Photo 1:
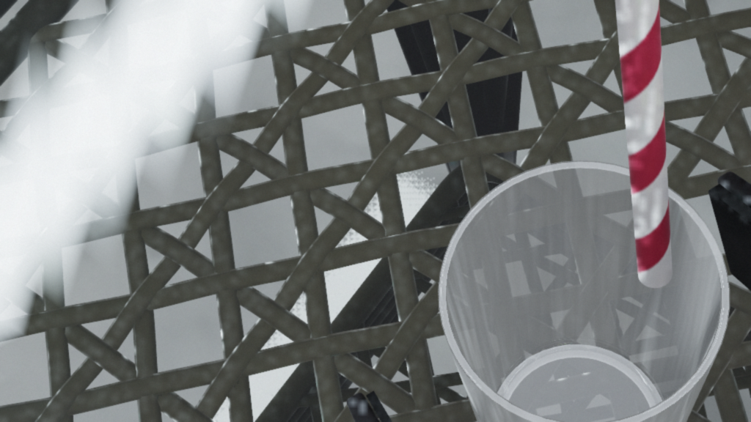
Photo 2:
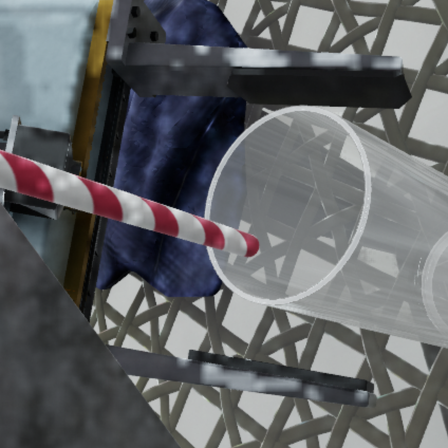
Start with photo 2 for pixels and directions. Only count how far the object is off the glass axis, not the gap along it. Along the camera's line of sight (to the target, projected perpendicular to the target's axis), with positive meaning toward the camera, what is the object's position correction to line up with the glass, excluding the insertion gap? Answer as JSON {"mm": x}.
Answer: {"mm": 2.3}
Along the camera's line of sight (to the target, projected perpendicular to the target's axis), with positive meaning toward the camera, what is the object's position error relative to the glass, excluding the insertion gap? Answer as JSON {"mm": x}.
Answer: {"mm": -2.3}
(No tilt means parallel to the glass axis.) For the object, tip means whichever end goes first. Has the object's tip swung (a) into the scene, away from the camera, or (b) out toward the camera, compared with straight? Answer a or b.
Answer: a
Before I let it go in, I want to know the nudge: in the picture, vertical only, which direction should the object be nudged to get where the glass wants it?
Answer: Up
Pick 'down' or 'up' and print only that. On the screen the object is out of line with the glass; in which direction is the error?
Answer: down
